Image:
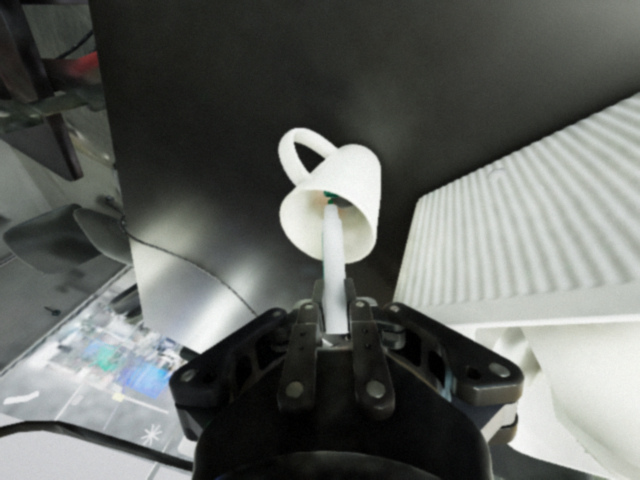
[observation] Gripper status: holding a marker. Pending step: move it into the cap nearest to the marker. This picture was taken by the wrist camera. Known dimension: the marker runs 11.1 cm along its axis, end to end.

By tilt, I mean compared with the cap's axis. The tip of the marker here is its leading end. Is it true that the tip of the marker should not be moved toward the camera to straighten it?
No

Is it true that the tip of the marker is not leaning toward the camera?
Yes

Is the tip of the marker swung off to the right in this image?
No.

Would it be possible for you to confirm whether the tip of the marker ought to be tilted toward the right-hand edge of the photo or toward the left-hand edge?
It ought to be tilted toward the right-hand edge.

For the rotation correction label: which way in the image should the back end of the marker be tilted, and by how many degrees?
Left, 4°

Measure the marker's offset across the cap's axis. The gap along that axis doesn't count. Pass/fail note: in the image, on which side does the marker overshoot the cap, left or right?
Left

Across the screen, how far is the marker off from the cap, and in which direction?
1.8 mm to the left
